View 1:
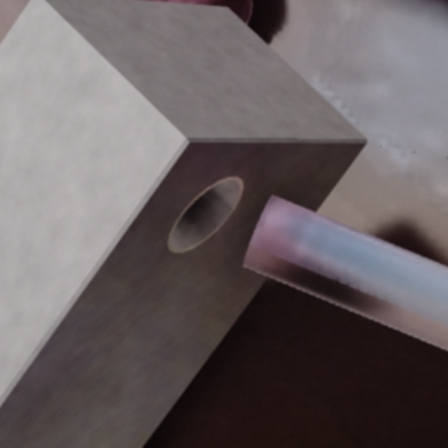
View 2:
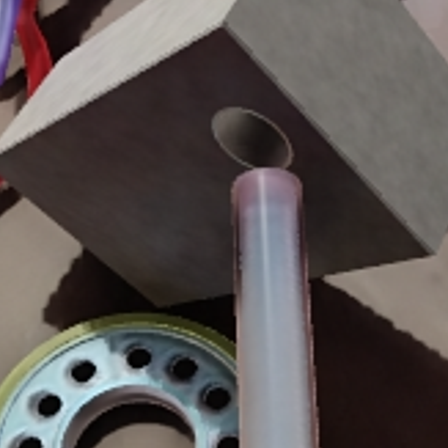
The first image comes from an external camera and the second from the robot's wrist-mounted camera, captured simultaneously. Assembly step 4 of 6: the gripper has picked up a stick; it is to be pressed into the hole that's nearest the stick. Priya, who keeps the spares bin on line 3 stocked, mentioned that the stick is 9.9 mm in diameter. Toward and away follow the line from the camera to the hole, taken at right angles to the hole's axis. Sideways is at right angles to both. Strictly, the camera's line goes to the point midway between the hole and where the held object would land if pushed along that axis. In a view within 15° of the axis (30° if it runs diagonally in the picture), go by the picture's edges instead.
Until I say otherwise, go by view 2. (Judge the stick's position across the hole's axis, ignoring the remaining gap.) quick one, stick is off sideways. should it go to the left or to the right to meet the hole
to the left
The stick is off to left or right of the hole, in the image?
Right
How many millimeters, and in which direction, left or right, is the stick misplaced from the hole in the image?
5.1 mm, right
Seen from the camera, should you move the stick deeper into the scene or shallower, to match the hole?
Shallower
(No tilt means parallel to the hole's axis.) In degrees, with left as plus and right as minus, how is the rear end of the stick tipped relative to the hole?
-27°
